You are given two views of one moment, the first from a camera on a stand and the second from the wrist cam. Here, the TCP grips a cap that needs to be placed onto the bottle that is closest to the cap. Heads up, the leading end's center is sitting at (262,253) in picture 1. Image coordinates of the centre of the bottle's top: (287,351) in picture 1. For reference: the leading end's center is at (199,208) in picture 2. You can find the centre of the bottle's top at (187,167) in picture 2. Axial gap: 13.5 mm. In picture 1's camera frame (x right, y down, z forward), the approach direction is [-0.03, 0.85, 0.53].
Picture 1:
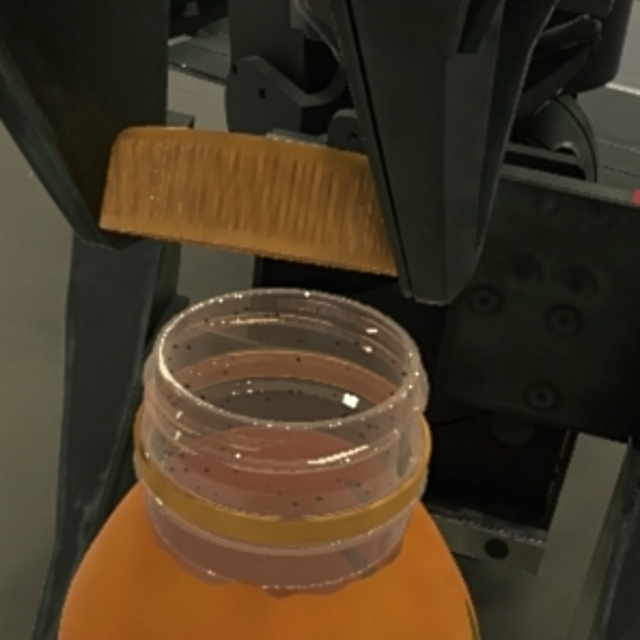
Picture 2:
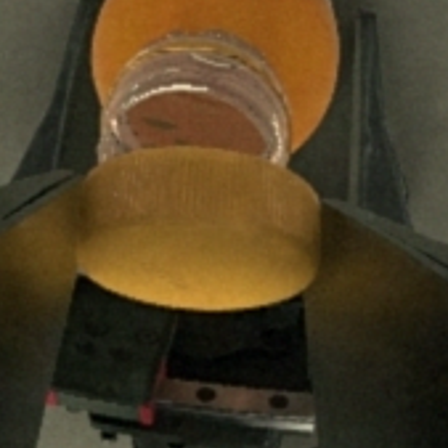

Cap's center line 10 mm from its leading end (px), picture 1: (275,172)
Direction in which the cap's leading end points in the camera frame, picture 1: [-0.15, 0.99, 0.07]
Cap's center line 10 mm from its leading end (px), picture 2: (195,262)
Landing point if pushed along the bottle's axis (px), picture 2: (207,167)
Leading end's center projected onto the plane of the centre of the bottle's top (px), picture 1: (258,346)
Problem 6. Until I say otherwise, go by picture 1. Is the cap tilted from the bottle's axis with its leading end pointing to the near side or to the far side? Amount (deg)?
Near side, 28 degrees
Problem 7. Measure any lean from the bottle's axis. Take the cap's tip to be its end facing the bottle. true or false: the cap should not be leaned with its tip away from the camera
false
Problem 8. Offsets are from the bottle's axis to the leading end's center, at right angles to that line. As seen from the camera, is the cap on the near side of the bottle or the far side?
far
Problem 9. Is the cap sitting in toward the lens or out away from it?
out
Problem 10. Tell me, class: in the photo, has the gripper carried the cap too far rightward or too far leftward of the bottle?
It has carried it too far leftward.
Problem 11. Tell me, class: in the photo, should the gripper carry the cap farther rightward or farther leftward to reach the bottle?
It should carry it farther rightward.
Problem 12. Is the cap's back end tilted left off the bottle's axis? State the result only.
No
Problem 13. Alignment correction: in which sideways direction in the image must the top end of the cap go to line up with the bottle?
Left
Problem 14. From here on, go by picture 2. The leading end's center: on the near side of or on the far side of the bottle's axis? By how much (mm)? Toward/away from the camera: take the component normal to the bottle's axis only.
Near side, 1.0 mm
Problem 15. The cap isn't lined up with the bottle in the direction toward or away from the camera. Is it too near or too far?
Too near
